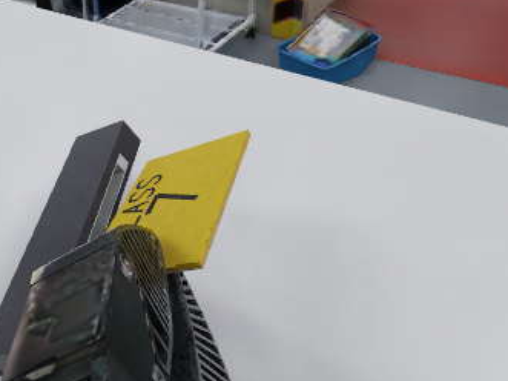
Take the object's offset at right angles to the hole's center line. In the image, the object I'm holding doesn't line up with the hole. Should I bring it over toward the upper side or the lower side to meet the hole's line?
lower

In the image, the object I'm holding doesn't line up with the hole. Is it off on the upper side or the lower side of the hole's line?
upper

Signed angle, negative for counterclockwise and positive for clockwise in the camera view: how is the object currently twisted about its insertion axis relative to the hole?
13°

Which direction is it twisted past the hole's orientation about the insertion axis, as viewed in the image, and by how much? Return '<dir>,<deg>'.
clockwise,13

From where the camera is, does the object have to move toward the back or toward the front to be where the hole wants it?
front

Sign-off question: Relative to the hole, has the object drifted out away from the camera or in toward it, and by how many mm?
Out away from the camera, 3.5 mm

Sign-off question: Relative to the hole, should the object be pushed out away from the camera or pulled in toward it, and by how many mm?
In toward the camera, 3.5 mm
